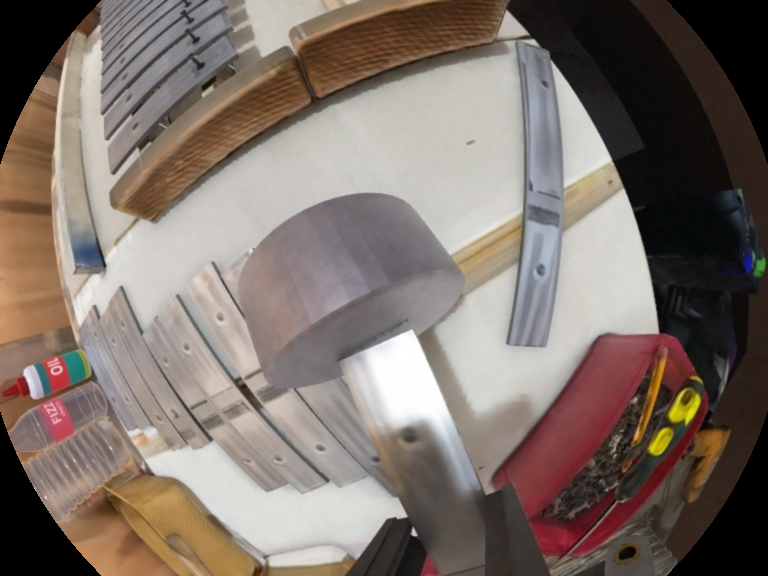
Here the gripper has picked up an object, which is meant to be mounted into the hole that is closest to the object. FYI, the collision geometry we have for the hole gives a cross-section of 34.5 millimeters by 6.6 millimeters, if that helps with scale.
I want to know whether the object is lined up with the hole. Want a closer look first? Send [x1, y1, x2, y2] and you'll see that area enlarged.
[250, 166, 660, 576]
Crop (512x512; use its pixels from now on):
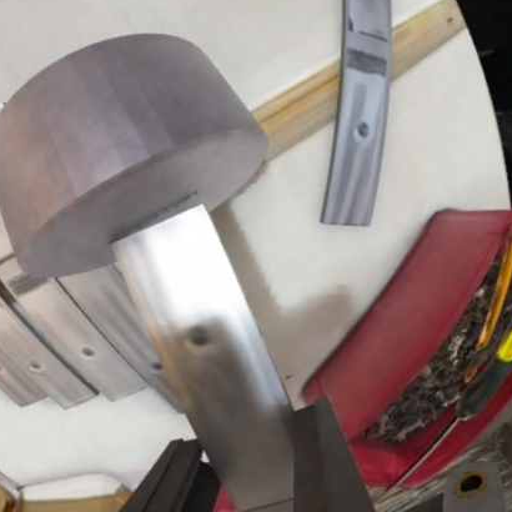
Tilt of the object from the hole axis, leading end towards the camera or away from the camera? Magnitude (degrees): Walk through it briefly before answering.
Leading end at (157, 225)
50 mm back along its center line: (217, 365)
If it were straight, that would be at (235, 362)
The difference has a component of 3.7 px away from the camera
At about 0.67 px/mm, that's 3.7 / 0.67 = 5.5 mm
Its rear end leans asin(5.5 / 50) = 6° that way, so its leading end points towards the camera
Answer: Towards, 6°
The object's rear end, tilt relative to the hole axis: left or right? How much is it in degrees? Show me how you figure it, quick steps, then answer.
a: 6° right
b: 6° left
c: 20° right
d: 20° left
Leading end at (157, 225)
50 mm back along its center line: (217, 365)
If it were straight, that would be at (235, 362)
The difference has a component of 17.1 px left
At about 3.25 px/mm, that's 17.1 / 3.25 = 5.3 mm
Its rear end leans asin(5.3 / 50) = 6° that way, so its leading end points right
Answer: b
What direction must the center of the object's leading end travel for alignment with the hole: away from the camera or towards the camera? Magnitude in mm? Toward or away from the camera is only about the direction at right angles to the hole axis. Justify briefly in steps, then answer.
Leading end at (157, 225), hole at (152, 219)
Gap along the axis ≈ 3.1 mm
Pushed straight in, it lands at (152, 216)
Its miss has a component of 2.0 px towards the camera
Scale that way ≈ 0.76 px/mm
Offset = 2.0 / 0.76 = 2.6 mm
Answer: Away, 2.6 mm
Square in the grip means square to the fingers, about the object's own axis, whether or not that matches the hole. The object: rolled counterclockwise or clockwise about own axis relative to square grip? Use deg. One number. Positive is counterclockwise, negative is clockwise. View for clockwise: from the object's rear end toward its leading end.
-5
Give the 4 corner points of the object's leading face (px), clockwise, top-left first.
(109, 244), (203, 203), (205, 204), (115, 243)
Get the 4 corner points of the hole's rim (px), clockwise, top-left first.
(105, 243), (196, 189), (199, 193), (113, 244)
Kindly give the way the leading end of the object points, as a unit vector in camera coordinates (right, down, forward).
[-0.38, -0.88, 0.29]
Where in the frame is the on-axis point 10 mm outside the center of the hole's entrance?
(167, 245)
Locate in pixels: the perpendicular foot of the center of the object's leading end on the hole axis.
(157, 227)
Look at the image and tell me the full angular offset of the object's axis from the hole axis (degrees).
9°
